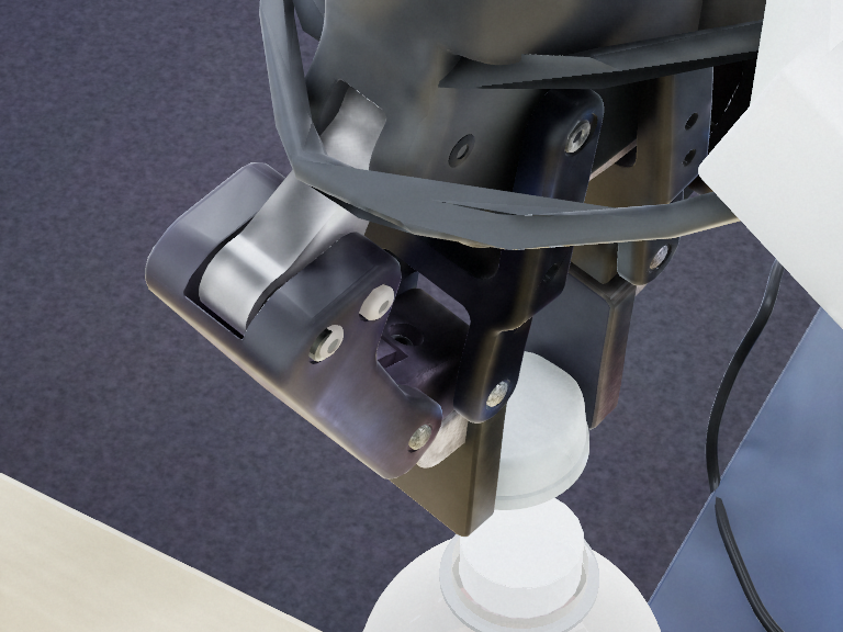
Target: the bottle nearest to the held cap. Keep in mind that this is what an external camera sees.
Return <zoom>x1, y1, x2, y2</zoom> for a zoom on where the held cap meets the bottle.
<zoom>360, 312, 680, 632</zoom>
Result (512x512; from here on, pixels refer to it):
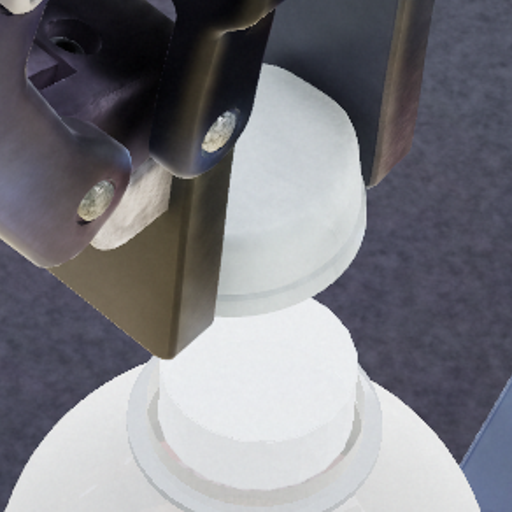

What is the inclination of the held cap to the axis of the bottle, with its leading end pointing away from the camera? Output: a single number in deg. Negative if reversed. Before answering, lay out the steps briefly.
If it were straight, the held cap would be seen about 39° from end-on
It's seen about 42° from end-on
Its top leans 42 - 39 = 3° away from the camera, so its leading end points towards the camera
Answer: -3

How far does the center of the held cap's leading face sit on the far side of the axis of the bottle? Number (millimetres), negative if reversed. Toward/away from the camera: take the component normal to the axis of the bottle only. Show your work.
Leading end at (236, 219), bottle at (258, 361)
Gap along the axis ≈ 22.6 mm
Pushed straight on, it lands at (228, 347)
Its miss has a component of 11.9 px away from the camera
Scale that way ≈ 7.1 px/mm
Offset = 11.9 / 7.1 = 1.7 mm
Answer: 1.7

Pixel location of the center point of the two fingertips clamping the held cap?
(223, 205)

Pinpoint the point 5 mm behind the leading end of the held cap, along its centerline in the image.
(234, 188)

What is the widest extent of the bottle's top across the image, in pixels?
198

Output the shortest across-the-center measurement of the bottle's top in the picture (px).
157

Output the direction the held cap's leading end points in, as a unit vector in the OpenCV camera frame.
[0.07, 0.70, 0.71]

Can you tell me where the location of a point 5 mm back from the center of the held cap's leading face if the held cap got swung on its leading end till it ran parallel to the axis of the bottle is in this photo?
(238, 189)
